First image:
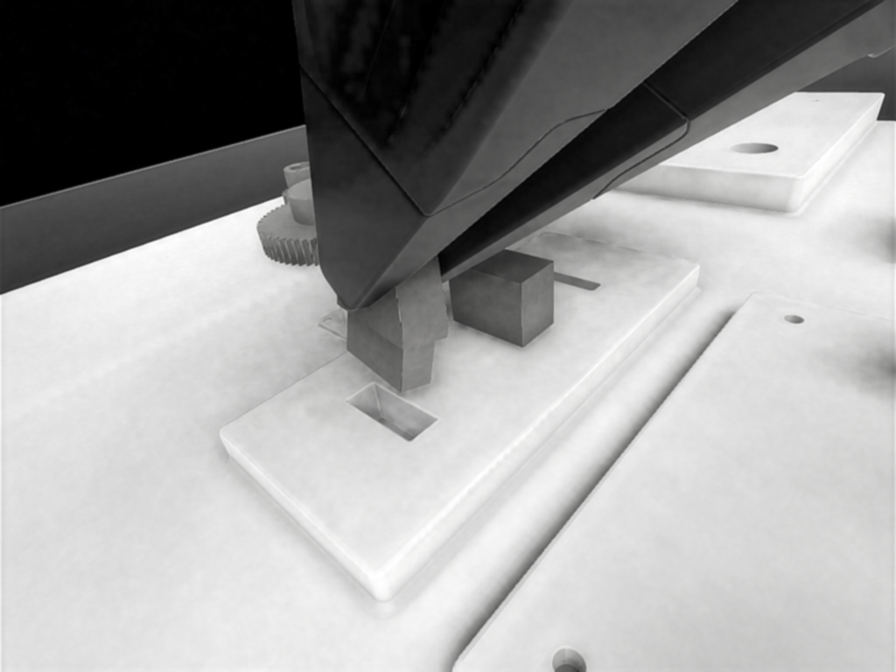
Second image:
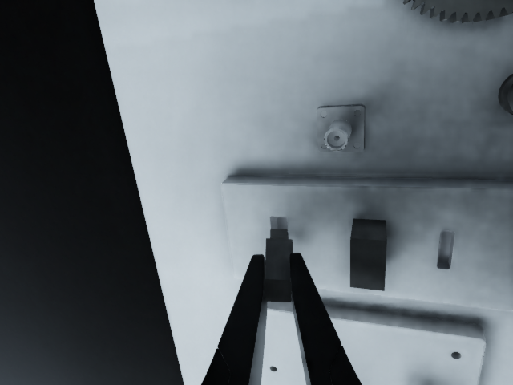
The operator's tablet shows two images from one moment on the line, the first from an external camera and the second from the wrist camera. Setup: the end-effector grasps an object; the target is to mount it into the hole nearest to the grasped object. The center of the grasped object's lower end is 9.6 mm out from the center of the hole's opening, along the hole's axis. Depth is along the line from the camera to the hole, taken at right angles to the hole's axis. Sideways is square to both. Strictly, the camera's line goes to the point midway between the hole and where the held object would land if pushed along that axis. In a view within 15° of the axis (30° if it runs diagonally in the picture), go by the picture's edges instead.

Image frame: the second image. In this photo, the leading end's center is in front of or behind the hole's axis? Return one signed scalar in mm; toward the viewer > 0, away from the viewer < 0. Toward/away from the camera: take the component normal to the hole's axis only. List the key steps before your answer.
The second image: leading end at [277, 248], hole at [279, 236]
The first image: leading end at [386, 365], hole at [389, 409]
Let g be the gap along the axis, d the offset away from the second image's camera, and s the offset to the right in the second image
s ≈ 1.4 mm
In the second image it looks 4.5 mm out along the axis: 0.54 g + 0.84 d - 0.01 s = 4.5
In the first image it looks 8.1 mm out along the axis: 0.77 g - 0.64 d + 0.07 s = 8.1
Solving: g = 9.7 mm, d = -0.9 mm
Answer: 0.9
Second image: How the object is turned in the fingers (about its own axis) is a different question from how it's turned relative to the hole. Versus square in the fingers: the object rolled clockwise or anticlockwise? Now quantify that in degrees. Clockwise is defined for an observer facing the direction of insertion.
Clockwise, 6°
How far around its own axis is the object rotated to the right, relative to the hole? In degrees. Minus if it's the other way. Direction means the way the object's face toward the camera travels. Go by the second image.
7
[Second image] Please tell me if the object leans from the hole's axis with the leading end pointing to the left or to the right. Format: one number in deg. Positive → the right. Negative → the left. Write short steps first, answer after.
Leading end at [277, 248]
20 mm back along its center line: [278, 280]
If it were straight, that would be at [263, 276]
The difference has a component of 14.2 px to the right
At about 2.81 px/mm, that's 14.2 / 2.81 = 5.1 mm
Its back end leans asin(5.1 / 20) = 15° that way, so its leading end points to the left
Answer: -15
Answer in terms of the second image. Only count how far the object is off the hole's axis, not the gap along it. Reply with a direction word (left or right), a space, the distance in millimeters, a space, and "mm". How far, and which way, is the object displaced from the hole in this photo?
right 1.4 mm
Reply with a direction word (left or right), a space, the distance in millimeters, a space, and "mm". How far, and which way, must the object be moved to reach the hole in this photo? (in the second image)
left 1.4 mm
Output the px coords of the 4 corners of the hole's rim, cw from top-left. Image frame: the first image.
[344, 400], [373, 381], [438, 418], [409, 441]
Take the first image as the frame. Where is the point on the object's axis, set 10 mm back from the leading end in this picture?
[389, 317]
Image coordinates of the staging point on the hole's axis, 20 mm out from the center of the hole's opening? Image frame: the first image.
[370, 323]
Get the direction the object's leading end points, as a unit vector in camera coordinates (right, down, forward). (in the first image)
[-0.11, 0.90, 0.42]
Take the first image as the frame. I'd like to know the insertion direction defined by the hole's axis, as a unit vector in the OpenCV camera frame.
[0.11, 0.83, 0.54]
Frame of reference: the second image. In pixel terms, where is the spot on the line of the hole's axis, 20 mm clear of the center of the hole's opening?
[267, 262]
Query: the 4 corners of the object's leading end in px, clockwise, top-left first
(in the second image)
[270, 228], [287, 229], [285, 266], [269, 266]
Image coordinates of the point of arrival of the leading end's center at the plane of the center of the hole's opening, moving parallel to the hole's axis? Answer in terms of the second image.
[283, 236]
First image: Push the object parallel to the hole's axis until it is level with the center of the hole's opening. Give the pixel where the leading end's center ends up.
[395, 404]
